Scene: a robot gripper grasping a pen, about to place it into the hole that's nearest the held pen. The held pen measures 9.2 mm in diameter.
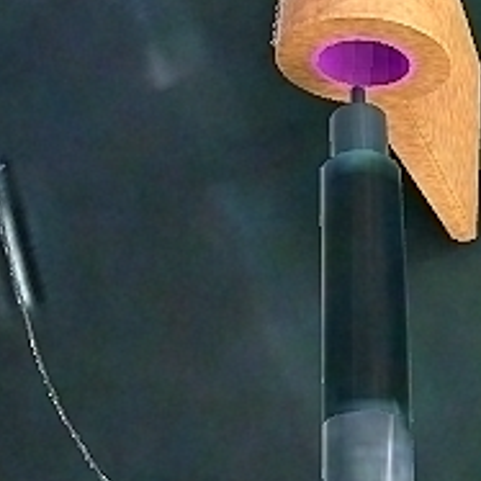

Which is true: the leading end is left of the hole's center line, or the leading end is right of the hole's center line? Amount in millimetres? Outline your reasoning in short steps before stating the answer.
Leading end at x=357, y=87, hole at x=363, y=64
Gap along the axis ≈ 3.6 mm
Pushed straight in, it lands at x=359, y=63
Its miss has a component of 4.2 px left
Scale that way ≈ 8.07 px/mm
Offset = 4.2 / 8.07 = 0.5 mm
So: Left, 0.5 mm
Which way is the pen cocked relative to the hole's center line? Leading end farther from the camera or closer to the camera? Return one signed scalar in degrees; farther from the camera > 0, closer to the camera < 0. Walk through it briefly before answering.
If it were straight, the pen would be seen about 60° from end-on
It's seen about 48° from end-on
Its tail end leans 60 - 48 = 12° closer to the camera, so its leading end points farther from the camera
So: 12
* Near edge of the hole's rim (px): x=365, y=39
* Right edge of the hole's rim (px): x=410, y=68
